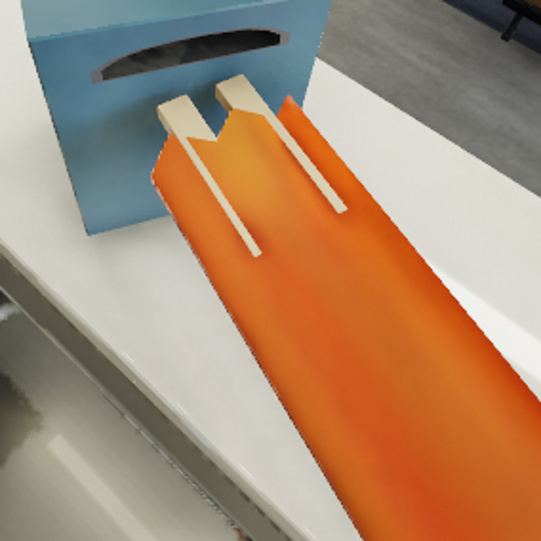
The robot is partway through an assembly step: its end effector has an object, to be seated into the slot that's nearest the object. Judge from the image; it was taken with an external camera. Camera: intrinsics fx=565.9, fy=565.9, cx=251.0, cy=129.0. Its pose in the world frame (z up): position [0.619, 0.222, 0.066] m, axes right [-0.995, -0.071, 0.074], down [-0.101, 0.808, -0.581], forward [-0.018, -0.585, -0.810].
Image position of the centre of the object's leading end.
[200, 94]
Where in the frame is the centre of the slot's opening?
[194, 49]
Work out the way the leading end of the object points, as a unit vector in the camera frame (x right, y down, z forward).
[-0.53, -0.71, 0.47]
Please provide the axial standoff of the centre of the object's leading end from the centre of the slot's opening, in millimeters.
1 mm
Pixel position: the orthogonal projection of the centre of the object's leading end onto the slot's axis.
[197, 57]
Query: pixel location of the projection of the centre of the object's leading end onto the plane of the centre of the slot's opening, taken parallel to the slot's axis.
[197, 87]
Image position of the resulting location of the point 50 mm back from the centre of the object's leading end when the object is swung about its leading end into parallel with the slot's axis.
[329, 437]
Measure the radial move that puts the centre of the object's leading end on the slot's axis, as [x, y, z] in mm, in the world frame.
[0.4, 0.2, 8.7]
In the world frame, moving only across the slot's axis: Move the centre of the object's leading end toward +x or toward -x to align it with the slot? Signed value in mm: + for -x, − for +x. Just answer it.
0
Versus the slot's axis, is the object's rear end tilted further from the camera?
Yes
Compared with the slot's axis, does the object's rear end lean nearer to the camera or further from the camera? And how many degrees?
Further, 2.6°
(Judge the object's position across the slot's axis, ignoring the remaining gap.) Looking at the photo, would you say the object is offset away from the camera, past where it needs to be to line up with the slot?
Yes
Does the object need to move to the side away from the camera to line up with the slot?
No
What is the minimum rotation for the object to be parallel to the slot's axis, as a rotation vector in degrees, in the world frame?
[0, 0, -12]
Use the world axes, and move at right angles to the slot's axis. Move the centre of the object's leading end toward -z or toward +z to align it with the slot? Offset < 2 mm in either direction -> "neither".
+z
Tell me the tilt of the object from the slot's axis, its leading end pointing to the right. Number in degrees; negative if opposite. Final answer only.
-12.2
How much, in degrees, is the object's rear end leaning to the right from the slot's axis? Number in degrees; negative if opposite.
+12.2
